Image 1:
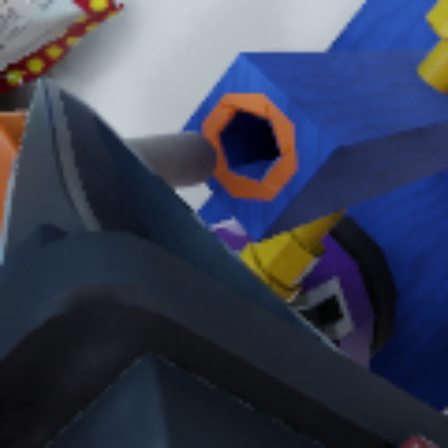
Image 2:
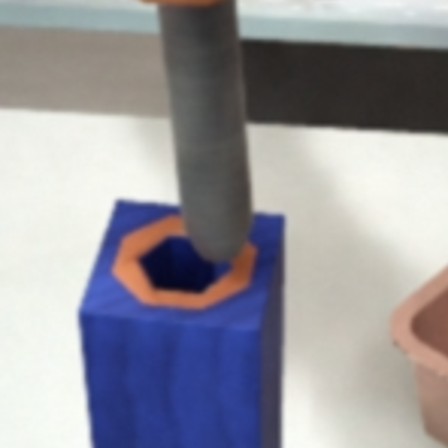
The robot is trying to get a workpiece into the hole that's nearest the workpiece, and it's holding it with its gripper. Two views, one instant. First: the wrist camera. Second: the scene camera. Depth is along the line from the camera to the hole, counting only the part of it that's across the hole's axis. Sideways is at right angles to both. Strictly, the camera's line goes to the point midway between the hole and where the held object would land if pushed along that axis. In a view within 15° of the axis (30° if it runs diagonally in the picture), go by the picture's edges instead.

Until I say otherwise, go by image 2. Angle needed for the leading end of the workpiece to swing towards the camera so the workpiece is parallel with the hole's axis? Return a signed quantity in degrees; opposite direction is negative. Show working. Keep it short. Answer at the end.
Leading end at (220, 249)
30 mm back along its center line: (202, 66)
If it were straight, that would be at (216, 70)
The difference has a component of 4.9 px farther from the camera
At about 4.34 px/mm, that's 4.9 / 4.34 = 1.1 mm
Its tail end leans asin(1.1 / 30) = 2° that way, so its leading end points closer to the camera
=> -2

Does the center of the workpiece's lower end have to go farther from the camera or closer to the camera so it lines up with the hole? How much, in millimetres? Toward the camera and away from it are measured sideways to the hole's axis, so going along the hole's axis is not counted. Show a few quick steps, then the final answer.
Image 2: leading end at (220, 249), hole at (184, 261)
Image 1: leading end at (203, 156), hole at (248, 145)
Let g be the gap along the axis, d the offset away from image 2's camera, and s the offset to the right in image 2
s ≈ 5.2 mm
In image 2 it looks 1.4 mm out along the axis: 0.76 g + 0.65 d - 0.01 s = 1.4
In image 1 it looks 9.0 mm out along the axis: 0.47 g - 0.63 d + 0.62 s = 9.0
Solving: g = 6.0 mm, d = -4.7 mm
=> farther, 4.7 mm

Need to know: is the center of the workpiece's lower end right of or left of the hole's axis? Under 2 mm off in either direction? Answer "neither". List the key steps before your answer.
Leading end at (220, 249), hole at (184, 261)
Gap along the axis ≈ 6.0 mm
Pushed straight in, it lands at (221, 281)
Its miss has a component of 35.9 px right
Scale that way ≈ 6.92 px/mm
Offset = 35.9 / 6.92 = 5.2 mm
=> right

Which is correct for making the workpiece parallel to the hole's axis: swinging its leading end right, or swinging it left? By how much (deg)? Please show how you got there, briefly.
Leading end at (220, 249)
30 mm back along its center line: (202, 66)
If it were straight, that would be at (216, 70)
The difference has a component of 13.8 px left
At about 7.77 px/mm, that's 13.8 / 7.77 = 1.8 mm
Its tail end leans asin(1.8 / 30) = 3° that way, so its leading end points right
=> left, 3°
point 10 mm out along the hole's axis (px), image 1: (223, 150)
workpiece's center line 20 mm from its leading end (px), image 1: (153, 164)
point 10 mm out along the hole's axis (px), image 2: (182, 207)
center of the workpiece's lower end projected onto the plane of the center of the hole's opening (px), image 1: (218, 153)
